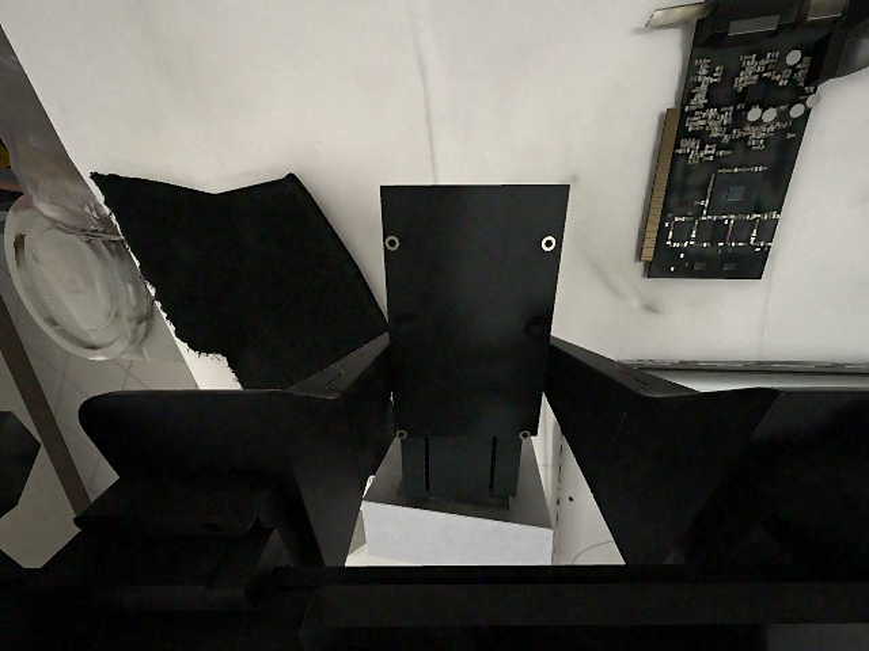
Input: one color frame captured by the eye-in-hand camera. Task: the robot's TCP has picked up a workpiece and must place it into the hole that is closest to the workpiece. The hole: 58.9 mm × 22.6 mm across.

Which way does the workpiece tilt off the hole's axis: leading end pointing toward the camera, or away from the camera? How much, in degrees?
Away, 3.7 degrees

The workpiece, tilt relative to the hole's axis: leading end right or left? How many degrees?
Left, 2.3 degrees

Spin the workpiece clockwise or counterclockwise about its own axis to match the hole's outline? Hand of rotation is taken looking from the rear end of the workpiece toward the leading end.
Clockwise

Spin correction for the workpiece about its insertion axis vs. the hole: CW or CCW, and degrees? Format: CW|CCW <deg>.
CW 11.6

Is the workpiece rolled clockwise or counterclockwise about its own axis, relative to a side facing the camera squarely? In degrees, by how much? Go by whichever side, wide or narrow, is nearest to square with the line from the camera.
Counterclockwise, 6.5 degrees

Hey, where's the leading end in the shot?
(458, 479)

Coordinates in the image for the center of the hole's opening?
(454, 483)

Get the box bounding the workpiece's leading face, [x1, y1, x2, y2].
[403, 464, 516, 497]

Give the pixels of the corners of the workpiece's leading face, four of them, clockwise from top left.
(407, 465), (505, 464), (516, 496), (403, 497)

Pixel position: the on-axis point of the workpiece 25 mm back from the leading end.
(459, 441)

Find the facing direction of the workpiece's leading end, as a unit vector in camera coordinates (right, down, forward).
[0.01, 0.95, 0.30]

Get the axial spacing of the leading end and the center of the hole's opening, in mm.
2 mm

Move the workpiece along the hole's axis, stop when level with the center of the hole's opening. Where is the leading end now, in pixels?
(458, 483)

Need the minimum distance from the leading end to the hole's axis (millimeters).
2 mm
